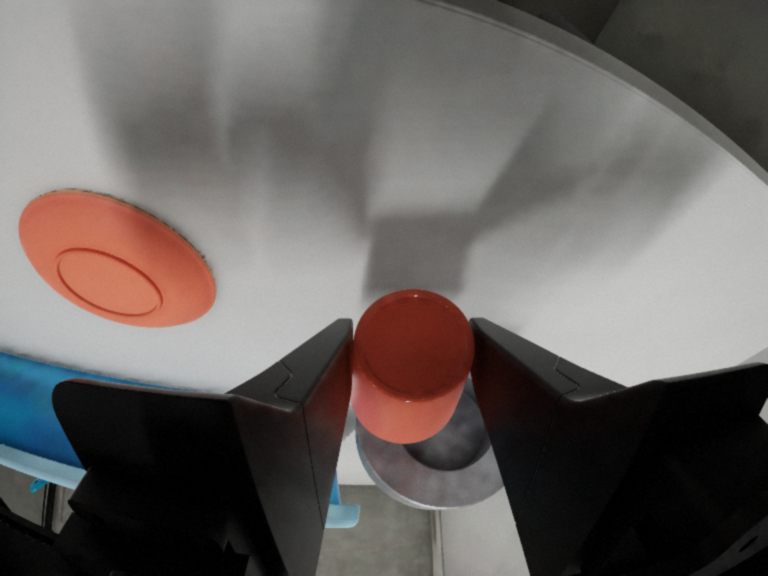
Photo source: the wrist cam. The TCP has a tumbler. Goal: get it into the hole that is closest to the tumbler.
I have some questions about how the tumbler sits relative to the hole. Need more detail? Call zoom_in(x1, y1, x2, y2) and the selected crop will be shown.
zoom_in(220, 250, 530, 560)
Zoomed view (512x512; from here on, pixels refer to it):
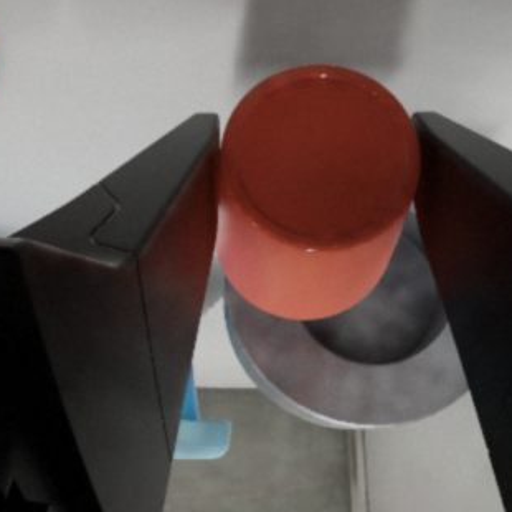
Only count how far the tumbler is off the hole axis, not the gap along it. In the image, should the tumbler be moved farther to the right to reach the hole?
Yes
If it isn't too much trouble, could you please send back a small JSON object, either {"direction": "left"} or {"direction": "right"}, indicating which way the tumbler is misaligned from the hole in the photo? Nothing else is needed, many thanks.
{"direction": "left"}
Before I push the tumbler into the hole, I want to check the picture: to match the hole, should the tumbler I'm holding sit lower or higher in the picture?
lower
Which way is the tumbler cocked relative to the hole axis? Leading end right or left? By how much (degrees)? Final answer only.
5 deg right
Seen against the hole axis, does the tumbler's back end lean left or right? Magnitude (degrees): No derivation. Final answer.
5 deg left
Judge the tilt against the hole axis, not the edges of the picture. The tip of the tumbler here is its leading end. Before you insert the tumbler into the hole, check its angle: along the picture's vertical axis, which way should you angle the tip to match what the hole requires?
Down
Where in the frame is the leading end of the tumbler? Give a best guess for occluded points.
(304, 231)
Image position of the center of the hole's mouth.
(375, 280)
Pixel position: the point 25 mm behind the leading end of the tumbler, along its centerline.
(310, 202)
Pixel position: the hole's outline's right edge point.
(456, 277)
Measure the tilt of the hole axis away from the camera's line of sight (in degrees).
19
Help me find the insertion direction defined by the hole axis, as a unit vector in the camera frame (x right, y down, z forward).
[-0.09, 0.54, 0.84]
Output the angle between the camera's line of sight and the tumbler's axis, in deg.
13
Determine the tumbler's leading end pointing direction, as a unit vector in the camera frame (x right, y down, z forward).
[0.00, 0.47, 0.88]
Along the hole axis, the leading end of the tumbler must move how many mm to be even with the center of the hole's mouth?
23.5 mm
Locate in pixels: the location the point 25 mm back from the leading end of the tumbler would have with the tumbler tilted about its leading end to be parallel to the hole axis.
(321, 191)
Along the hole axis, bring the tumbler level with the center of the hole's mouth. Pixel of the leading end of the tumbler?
(292, 258)
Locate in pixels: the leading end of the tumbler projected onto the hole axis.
(399, 256)
